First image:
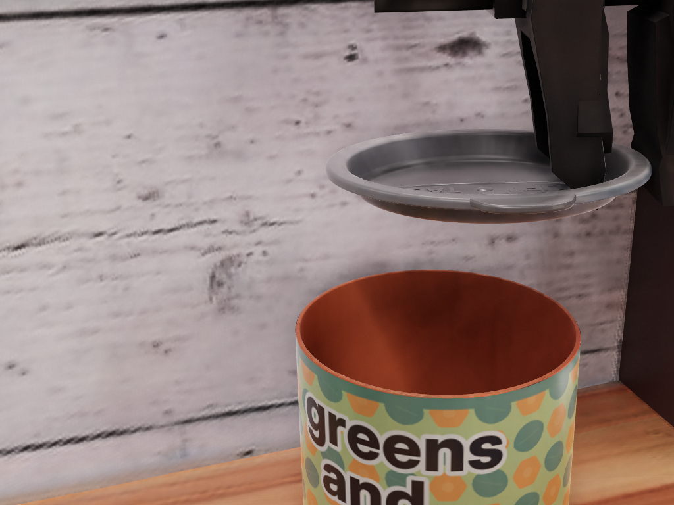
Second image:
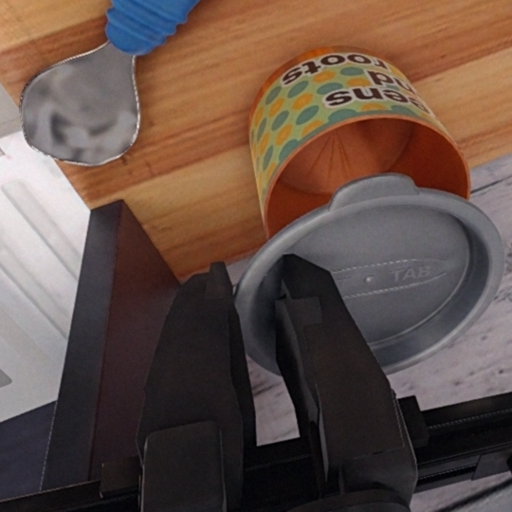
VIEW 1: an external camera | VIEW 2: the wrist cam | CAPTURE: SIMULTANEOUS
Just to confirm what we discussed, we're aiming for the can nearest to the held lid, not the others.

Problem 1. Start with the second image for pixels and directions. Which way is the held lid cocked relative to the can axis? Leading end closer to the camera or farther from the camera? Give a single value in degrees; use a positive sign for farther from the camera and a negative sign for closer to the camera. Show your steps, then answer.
If it were straight, the held lid would be seen about 46° from end-on
It's seen about 51° from end-on
Its tail end leans 51 - 46 = 5° farther from the camera, so its leading end points closer to the camera
=> -5
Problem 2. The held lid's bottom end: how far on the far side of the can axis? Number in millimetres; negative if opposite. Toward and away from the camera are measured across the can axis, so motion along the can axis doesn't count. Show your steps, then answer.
The second image: leading end at (369, 278), can at (371, 208)
The first image: leading end at (485, 191), can at (436, 325)
Let g be the gap along the axis, d the offset away from the second image's camera, and s the offset to the right in the second image
s ≈ -7.1 mm
In the second image it looks 15.5 mm out along the axis: 0.64 g + 0.77 d + 0.02 s = 15.5
In the first image it looks 28.0 mm out along the axis: 0.9 g + 0.41 d - 0.18 s = 28.0
Solving: g = 32.9 mm, d = -7.0 mm
=> -7.0
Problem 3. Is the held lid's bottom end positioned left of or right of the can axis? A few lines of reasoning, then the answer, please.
Leading end at (369, 278), can at (371, 208)
Gap along the axis ≈ 33.0 mm
Pushed straight in, it lands at (342, 199)
Its miss has a component of 24.3 px left
Scale that way ≈ 3.43 px/mm
Offset = 24.3 / 3.43 = 7.1 mm
=> Left
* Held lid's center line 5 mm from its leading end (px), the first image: (485, 168)
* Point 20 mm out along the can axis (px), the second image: (389, 252)
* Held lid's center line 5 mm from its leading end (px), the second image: (374, 294)
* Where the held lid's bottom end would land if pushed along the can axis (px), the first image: (479, 333)
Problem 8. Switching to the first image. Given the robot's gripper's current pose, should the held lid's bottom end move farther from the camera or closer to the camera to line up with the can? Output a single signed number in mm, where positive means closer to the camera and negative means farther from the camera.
-3.4
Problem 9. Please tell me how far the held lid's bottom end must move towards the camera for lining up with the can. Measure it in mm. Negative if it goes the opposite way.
-3.4
